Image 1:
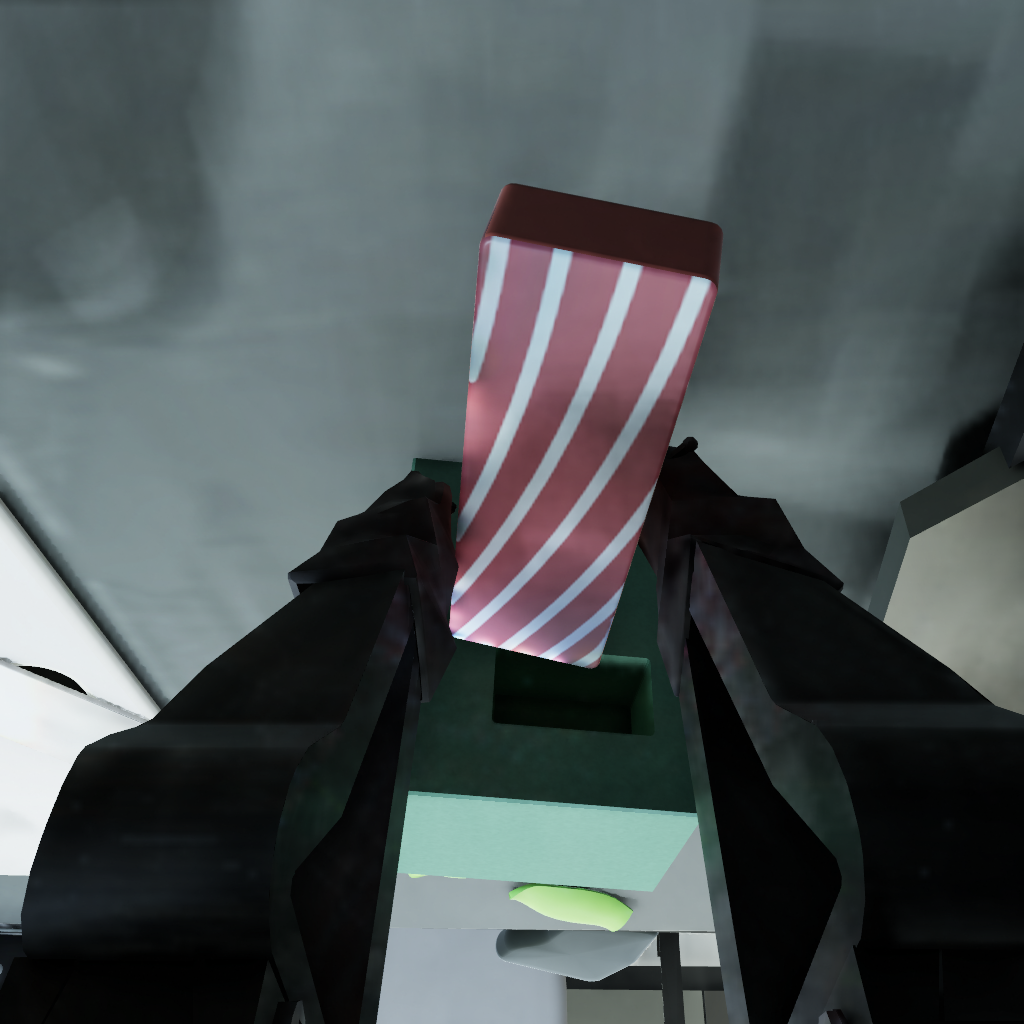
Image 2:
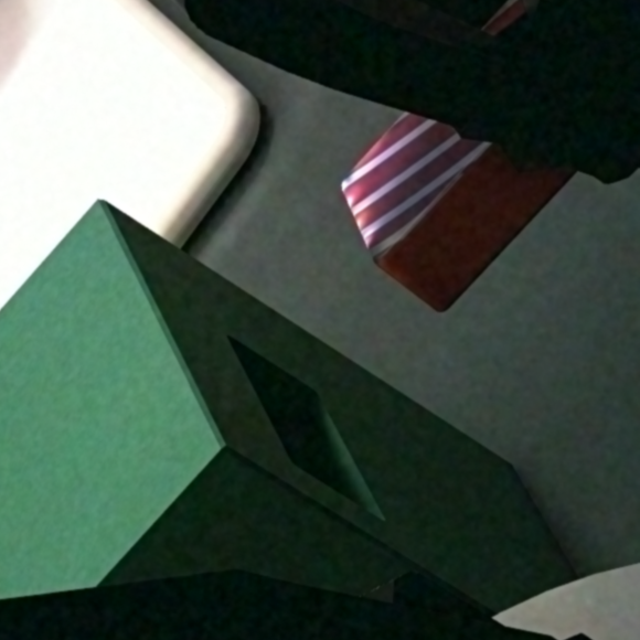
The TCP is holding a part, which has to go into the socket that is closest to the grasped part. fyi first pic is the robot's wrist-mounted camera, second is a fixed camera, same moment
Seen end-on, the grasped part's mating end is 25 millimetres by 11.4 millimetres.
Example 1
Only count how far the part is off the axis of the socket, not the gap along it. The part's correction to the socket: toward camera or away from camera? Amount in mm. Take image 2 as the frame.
Toward camera, 8.4 mm.

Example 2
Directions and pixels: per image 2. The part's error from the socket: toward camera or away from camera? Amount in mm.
Away from camera, 8.4 mm.

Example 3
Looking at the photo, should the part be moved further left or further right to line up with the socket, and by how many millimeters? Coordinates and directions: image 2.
Further right, 7.0 mm
